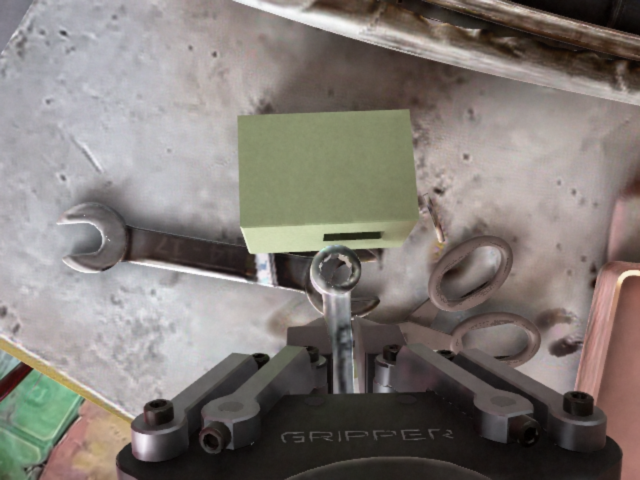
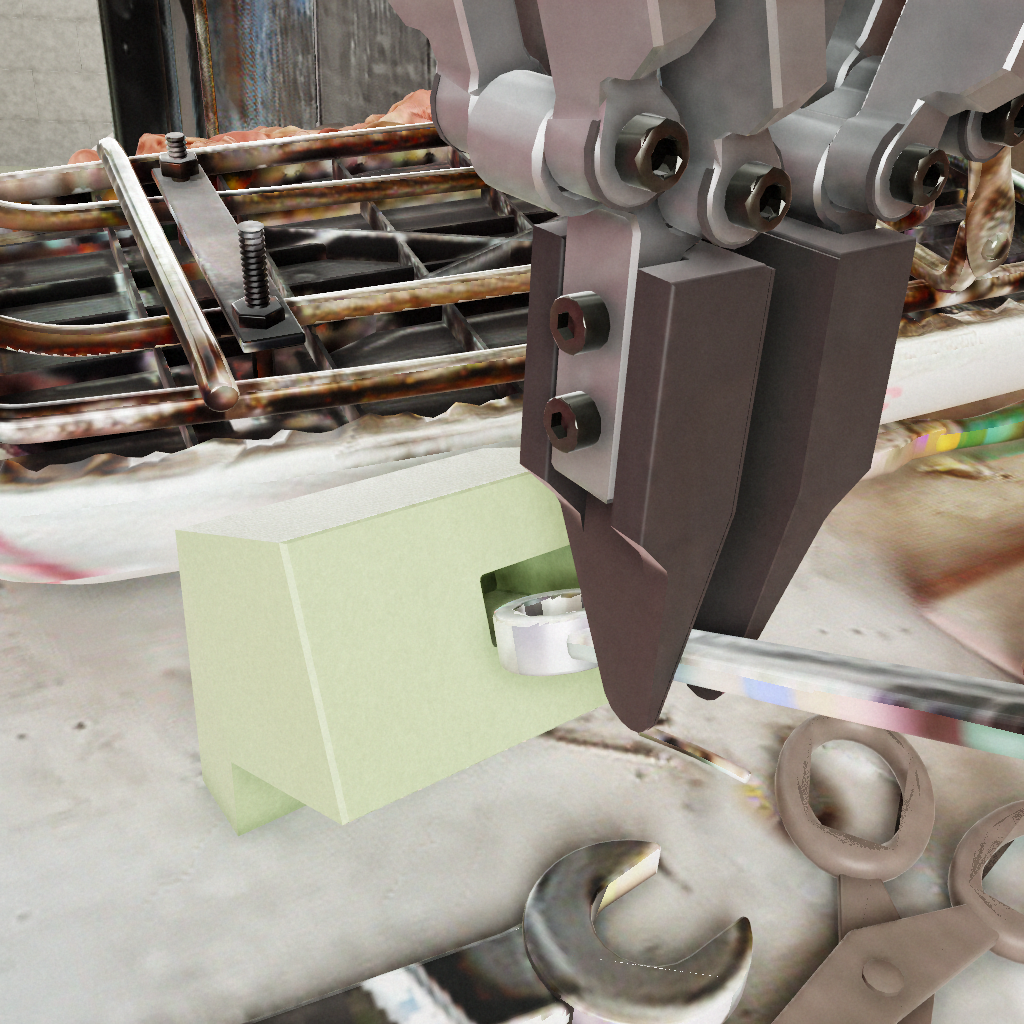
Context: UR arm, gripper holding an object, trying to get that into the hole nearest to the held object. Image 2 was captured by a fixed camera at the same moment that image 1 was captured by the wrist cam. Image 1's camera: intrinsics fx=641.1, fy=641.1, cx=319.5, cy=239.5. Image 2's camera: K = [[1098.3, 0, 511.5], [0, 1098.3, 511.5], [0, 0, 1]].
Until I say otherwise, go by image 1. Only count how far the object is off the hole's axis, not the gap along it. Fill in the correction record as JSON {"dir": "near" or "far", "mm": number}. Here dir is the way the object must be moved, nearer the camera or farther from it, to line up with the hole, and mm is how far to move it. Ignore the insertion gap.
{"dir": "near", "mm": 1.9}

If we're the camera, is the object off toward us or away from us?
away from us

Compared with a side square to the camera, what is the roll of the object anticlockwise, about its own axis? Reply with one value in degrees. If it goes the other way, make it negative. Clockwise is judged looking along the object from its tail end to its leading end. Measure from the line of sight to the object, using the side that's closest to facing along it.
-6

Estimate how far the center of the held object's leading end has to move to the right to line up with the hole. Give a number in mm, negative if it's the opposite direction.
+7.0

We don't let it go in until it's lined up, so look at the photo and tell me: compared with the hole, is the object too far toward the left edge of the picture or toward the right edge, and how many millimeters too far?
Toward the left edge, 7.0 mm

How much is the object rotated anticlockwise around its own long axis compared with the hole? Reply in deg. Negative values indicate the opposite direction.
-3

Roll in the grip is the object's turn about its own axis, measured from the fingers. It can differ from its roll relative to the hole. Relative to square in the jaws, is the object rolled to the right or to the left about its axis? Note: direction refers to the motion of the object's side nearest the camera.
right
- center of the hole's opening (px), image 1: (353, 236)
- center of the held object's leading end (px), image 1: (334, 246)
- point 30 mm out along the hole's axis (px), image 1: (359, 319)
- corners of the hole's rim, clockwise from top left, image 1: (324, 233), (385, 231), (381, 238), (322, 241)
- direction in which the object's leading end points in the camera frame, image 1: [-0.05, -0.97, 0.24]
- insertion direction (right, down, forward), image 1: [-0.05, -0.97, 0.24]
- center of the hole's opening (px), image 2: (544, 591)
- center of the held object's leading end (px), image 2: (522, 622)
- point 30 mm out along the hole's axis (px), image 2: (686, 611)
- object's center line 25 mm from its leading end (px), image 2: (639, 644)
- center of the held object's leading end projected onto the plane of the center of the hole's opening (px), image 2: (510, 620)
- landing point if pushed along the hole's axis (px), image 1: (334, 238)
